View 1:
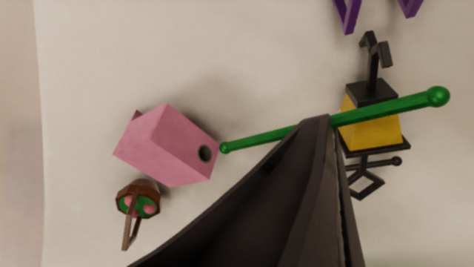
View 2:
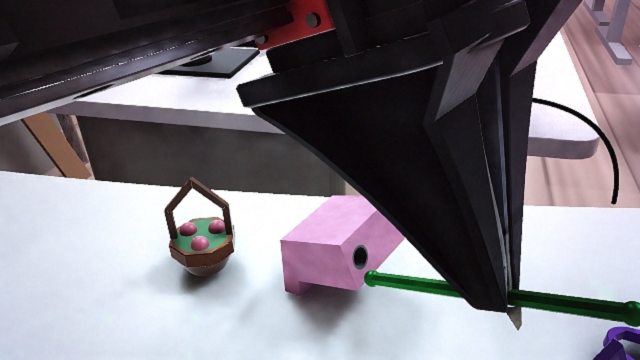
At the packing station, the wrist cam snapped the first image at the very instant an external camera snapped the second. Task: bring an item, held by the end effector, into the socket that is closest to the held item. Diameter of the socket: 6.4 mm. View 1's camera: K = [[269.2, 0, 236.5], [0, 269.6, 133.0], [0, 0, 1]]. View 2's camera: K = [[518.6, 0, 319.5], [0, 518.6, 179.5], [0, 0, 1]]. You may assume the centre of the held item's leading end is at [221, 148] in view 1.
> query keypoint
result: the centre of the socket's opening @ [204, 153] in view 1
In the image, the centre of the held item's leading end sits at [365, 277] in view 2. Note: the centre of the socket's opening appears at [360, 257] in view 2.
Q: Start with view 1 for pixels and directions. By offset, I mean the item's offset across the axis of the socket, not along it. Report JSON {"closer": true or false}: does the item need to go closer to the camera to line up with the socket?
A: {"closer": true}

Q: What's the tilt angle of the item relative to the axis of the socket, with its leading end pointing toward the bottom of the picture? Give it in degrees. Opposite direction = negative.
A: -2

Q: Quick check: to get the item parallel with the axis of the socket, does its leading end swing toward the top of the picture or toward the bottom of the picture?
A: Down

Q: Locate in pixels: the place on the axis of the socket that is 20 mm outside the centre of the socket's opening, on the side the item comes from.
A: [241, 143]

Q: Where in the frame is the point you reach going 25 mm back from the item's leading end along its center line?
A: [269, 137]

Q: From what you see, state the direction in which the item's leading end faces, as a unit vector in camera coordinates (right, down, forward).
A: [-0.75, 0.21, 0.63]

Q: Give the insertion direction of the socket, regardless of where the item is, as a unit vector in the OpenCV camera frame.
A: [-0.74, 0.23, 0.63]

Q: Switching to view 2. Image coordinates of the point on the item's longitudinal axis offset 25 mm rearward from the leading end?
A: [433, 286]

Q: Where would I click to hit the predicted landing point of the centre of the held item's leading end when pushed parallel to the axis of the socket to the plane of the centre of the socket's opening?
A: [357, 276]

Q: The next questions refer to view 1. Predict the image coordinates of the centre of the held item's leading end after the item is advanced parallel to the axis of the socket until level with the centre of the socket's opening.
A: [215, 150]
